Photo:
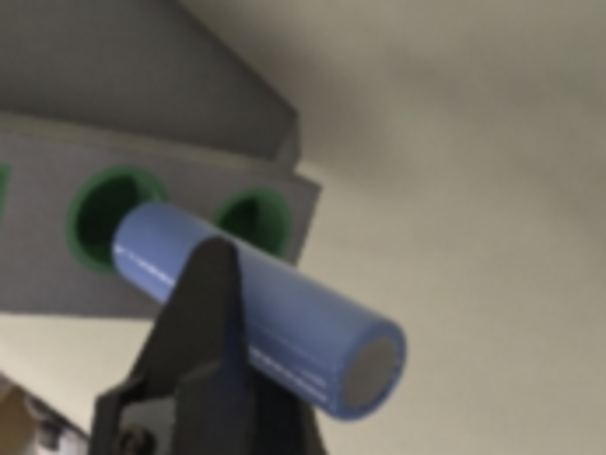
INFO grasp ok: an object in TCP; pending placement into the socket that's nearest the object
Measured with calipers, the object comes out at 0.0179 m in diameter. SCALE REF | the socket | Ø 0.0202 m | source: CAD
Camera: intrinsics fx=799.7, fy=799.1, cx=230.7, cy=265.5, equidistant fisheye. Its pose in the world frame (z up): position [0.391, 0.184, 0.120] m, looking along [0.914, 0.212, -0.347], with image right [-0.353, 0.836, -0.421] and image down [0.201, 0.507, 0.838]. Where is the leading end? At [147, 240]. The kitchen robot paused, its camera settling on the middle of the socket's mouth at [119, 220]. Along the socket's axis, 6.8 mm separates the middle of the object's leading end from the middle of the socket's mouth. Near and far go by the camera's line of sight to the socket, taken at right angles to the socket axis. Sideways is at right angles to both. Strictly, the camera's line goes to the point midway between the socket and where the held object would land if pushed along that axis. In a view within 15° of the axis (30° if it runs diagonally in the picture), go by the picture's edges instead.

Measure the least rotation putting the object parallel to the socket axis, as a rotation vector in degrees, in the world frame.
[3, 4, 3]
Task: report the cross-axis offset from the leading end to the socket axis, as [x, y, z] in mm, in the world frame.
[-1.9, -3.9, 0.7]
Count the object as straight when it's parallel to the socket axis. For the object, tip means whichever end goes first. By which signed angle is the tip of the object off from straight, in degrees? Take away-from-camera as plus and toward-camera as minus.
-3.2°
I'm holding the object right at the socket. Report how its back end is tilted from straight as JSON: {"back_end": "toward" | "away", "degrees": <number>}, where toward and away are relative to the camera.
{"back_end": "away", "degrees": 3.2}
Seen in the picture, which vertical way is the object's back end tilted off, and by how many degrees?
Up, 5.0°
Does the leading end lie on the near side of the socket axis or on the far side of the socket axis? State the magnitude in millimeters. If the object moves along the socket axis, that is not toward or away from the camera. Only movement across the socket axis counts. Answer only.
4 mm to the far side
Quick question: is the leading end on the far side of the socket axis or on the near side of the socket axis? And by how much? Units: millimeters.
4 mm to the far side
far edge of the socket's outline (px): [149, 245]
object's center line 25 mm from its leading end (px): [217, 282]
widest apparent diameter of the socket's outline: 94 px
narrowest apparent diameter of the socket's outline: 80 px
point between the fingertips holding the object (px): [245, 266]
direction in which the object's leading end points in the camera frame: [-0.60, -0.34, 0.72]
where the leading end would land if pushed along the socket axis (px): [134, 229]
